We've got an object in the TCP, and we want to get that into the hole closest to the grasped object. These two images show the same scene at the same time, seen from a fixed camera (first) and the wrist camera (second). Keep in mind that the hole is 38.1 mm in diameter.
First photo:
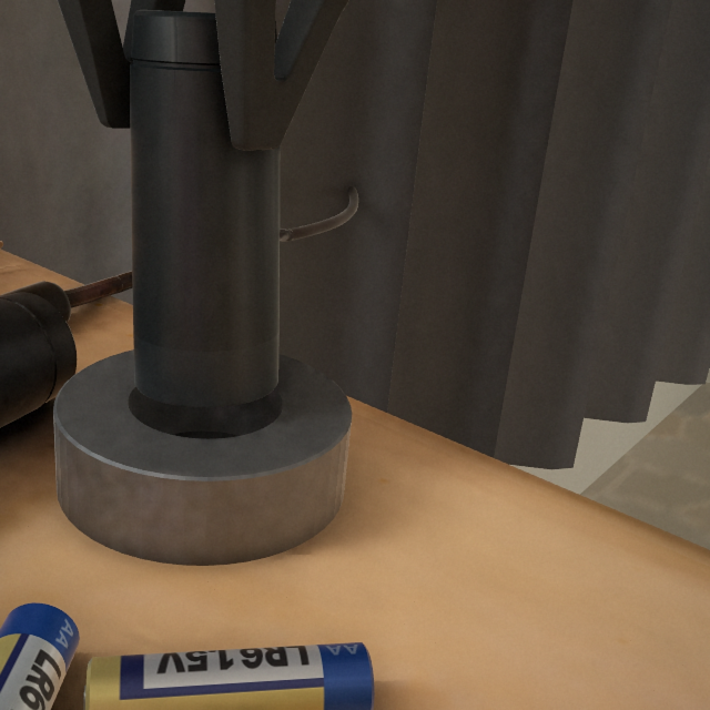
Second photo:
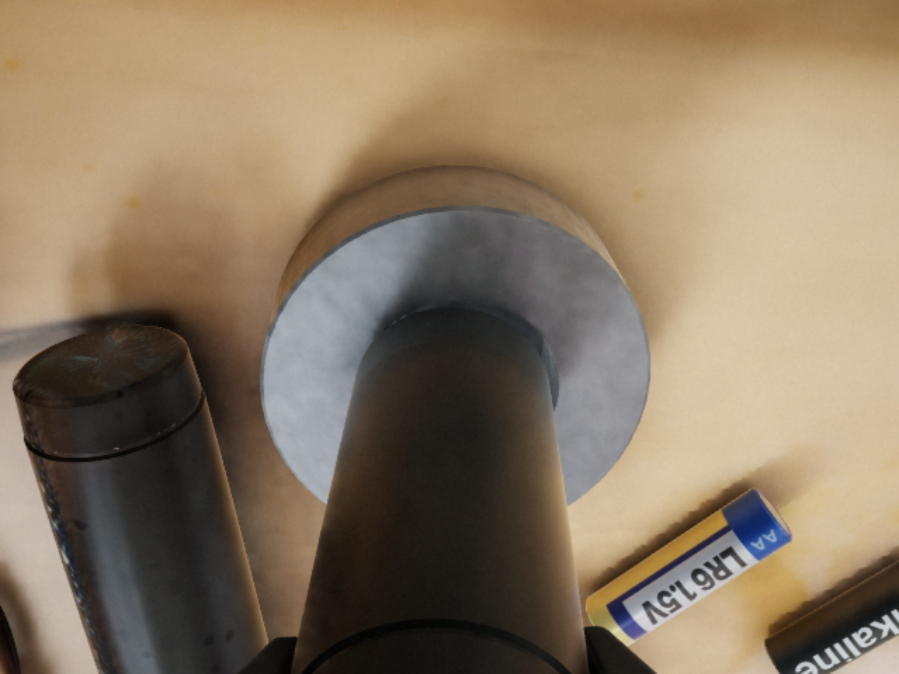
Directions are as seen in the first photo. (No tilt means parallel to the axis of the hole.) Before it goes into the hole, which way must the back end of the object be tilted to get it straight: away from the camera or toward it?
The back end must be tilted 6° toward the camera.
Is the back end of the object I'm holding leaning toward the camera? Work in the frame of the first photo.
No.
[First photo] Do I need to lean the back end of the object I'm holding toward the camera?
Yes.
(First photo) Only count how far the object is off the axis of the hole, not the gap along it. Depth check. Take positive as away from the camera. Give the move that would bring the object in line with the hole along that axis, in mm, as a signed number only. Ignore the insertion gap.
-2.4
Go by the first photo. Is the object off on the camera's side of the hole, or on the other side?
the other side
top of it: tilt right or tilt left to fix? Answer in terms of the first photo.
right
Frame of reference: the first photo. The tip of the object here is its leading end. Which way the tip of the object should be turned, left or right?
It should be turned to the left.
